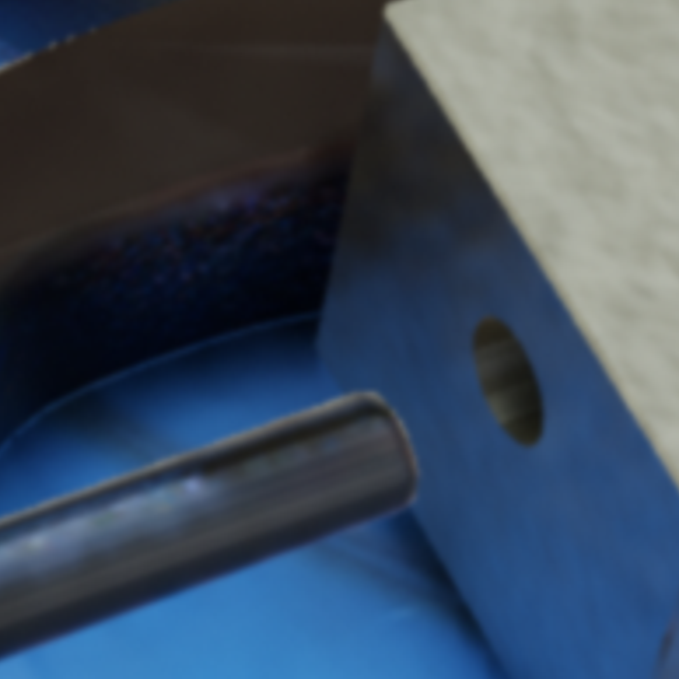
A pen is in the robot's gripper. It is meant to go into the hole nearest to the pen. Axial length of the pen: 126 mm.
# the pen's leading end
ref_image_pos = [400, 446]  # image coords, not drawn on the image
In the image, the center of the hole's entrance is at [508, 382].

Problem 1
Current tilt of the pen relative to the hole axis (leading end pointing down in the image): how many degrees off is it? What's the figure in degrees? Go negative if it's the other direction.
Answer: -0.2
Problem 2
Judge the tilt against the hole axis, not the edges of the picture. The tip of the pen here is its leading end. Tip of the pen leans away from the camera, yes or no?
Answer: No
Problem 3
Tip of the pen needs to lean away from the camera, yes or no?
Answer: Yes
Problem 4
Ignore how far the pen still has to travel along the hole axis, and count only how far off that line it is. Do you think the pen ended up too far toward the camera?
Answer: Yes
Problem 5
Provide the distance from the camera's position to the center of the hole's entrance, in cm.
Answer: 39.5 cm
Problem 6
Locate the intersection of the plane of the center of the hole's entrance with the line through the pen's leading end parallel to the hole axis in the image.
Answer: [548, 393]
